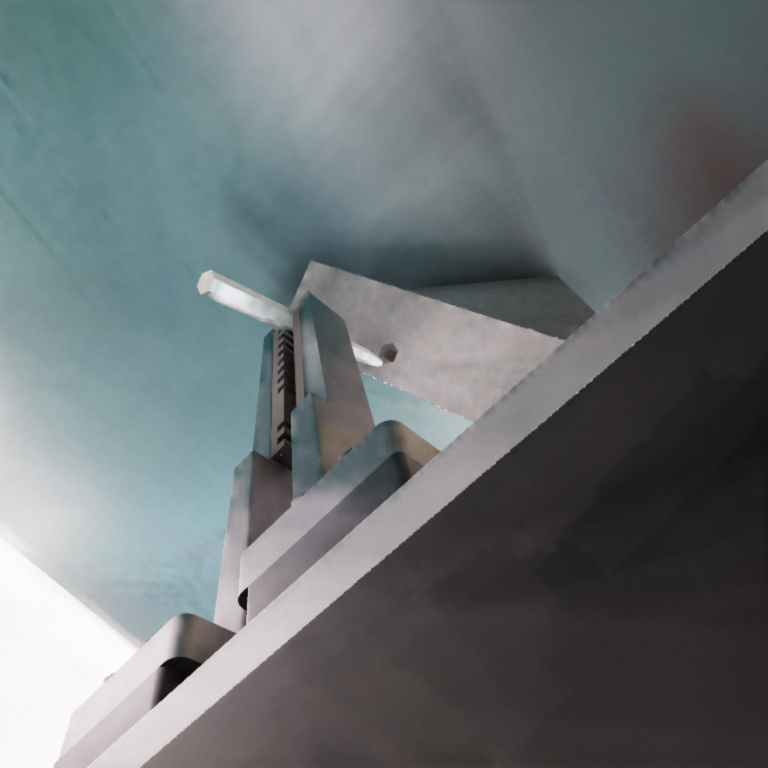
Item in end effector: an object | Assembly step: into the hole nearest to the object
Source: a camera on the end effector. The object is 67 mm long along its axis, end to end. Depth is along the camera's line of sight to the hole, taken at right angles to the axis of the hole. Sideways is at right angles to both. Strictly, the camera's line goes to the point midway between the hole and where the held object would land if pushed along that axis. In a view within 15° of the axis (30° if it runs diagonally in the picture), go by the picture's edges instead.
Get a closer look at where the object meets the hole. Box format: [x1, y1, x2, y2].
[330, 310, 430, 410]
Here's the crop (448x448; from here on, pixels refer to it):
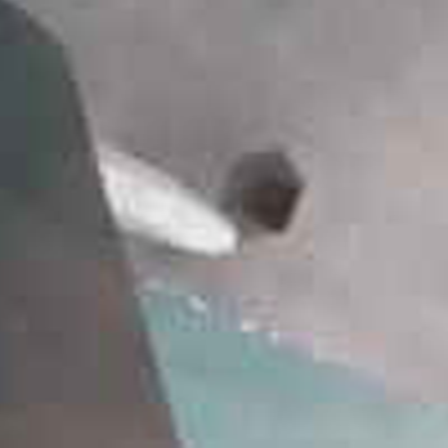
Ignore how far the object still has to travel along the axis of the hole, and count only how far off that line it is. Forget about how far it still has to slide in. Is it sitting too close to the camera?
Yes
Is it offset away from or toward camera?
Toward
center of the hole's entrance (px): (260, 194)
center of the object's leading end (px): (222, 237)
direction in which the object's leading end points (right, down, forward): [0.56, 0.24, 0.79]
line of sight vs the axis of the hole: 38.4 degrees
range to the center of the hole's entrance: 19.7 cm
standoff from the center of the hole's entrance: 5.7 mm
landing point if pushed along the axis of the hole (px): (269, 260)
